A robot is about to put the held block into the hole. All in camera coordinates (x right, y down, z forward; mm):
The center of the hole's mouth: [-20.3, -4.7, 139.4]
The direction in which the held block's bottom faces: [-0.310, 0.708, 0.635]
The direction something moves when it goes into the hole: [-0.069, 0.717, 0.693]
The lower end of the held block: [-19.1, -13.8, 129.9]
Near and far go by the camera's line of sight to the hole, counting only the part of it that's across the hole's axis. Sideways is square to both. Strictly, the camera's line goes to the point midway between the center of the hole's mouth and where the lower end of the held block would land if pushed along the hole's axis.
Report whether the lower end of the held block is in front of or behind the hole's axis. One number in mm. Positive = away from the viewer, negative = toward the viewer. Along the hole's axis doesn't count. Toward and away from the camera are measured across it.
-1

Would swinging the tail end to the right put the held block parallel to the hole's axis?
No

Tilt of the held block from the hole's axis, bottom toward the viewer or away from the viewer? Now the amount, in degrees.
0 degrees

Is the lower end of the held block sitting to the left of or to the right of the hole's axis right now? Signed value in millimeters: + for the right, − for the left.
0
